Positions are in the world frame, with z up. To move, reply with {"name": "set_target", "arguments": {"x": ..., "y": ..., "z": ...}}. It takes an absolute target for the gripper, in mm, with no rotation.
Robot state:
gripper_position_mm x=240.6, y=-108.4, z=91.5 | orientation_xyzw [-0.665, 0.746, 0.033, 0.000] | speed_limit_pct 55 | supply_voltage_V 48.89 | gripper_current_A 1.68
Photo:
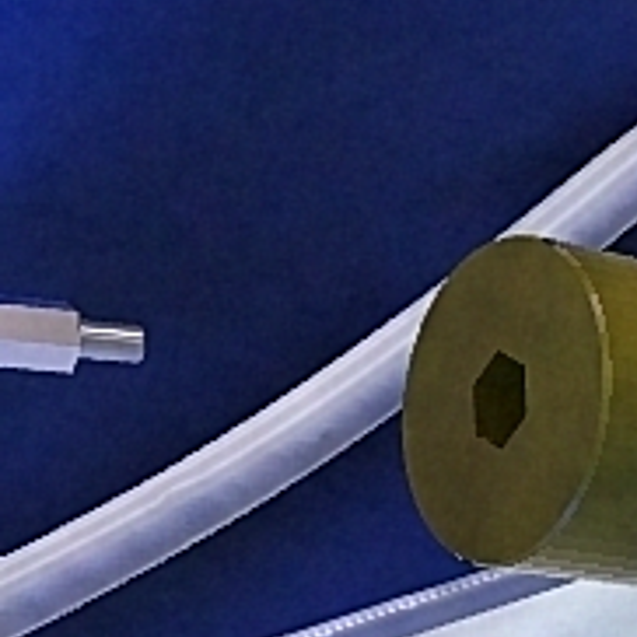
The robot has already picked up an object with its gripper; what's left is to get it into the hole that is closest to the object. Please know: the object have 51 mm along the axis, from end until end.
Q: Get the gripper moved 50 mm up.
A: {"name": "set_target", "arguments": {"x": 240.6, "y": -108.4, "z": 141.5}}
